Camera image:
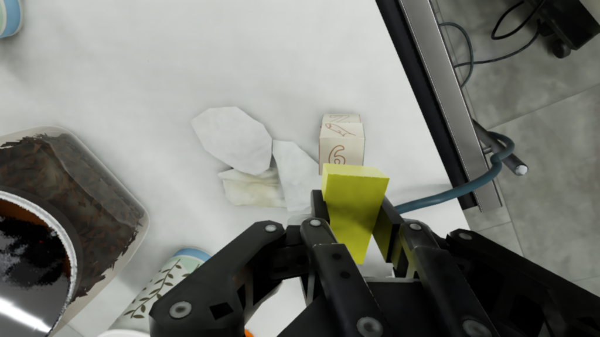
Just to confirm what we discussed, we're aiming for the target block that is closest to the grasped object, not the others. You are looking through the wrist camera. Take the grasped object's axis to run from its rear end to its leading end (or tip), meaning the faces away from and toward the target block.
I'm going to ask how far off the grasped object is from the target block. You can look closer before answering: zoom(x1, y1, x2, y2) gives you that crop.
zoom(260, 60, 490, 290)
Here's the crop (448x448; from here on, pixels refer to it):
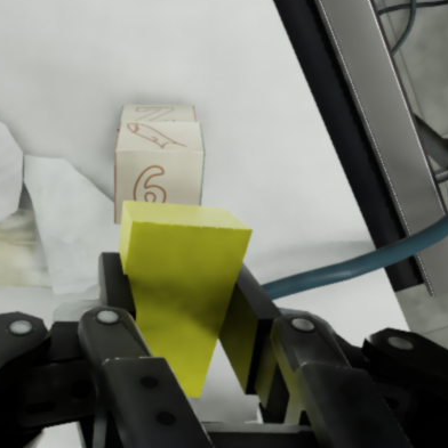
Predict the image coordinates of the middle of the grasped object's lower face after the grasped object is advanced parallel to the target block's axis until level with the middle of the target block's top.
[163, 232]
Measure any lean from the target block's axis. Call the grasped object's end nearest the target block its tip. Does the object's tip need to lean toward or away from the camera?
It needs to lean toward the camera.
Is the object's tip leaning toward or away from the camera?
It's leaning away from the camera.
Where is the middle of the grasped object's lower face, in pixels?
[162, 302]
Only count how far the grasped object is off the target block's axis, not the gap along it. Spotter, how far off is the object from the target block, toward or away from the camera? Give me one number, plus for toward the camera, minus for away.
-17 mm
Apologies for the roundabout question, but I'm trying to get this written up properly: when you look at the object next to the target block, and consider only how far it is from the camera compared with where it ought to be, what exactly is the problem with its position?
It's too far from the camera
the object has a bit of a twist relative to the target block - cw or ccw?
cw
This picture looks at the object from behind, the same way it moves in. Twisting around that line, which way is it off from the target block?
Clockwise.
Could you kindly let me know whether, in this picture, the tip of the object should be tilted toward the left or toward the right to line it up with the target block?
The tip should be tilted toward the right.
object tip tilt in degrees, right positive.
-8.3
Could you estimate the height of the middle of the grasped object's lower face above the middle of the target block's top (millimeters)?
41 mm
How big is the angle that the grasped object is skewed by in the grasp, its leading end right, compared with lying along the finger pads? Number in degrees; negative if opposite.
+1.3
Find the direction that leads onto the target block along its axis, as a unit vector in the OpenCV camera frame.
[0.13, -0.48, 0.87]
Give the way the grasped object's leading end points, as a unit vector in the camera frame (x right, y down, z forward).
[0.00, -0.21, 0.98]
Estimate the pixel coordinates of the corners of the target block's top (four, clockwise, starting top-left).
[113, 149], [206, 151], [199, 228], [113, 225]
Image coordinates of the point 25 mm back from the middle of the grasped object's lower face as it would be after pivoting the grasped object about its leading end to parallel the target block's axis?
[162, 360]
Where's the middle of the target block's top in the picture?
[157, 190]
